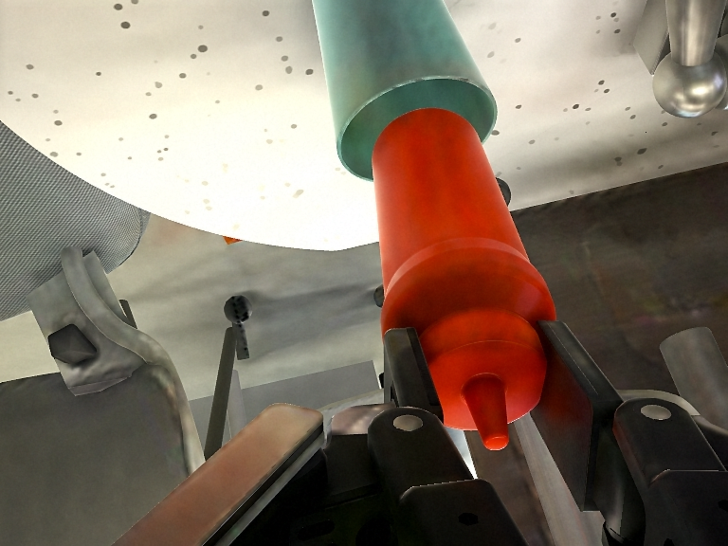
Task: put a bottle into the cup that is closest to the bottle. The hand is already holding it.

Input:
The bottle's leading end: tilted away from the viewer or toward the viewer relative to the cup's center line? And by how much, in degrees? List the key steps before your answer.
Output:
If it were straight, the bottle would be seen about 55° from end-on
It's seen about 32° from end-on
Its rear end leans 55 - 32 = 23° toward the viewer, so its leading end points away from the viewer
Final answer: away, 23°
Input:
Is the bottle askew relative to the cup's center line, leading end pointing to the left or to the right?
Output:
right
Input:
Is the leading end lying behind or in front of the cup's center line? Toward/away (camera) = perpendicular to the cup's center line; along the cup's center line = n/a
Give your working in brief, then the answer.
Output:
Leading end at (425, 154), cup at (417, 134)
Gap along the axis ≈ 9.1 mm
Pushed straight in, it lands at (417, 130)
Its miss has a component of 4.4 px toward the viewer
Scale that way ≈ 2.05 px/mm
Offset = 4.4 / 2.05 = 2.1 mm
Final answer: in front
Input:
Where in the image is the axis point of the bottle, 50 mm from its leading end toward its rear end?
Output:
(452, 263)
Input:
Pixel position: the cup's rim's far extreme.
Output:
(431, 175)
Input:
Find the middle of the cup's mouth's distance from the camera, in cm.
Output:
24.3 cm
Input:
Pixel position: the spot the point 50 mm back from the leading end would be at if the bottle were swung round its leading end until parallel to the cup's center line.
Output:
(476, 308)
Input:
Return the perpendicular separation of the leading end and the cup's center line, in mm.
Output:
2.2 mm
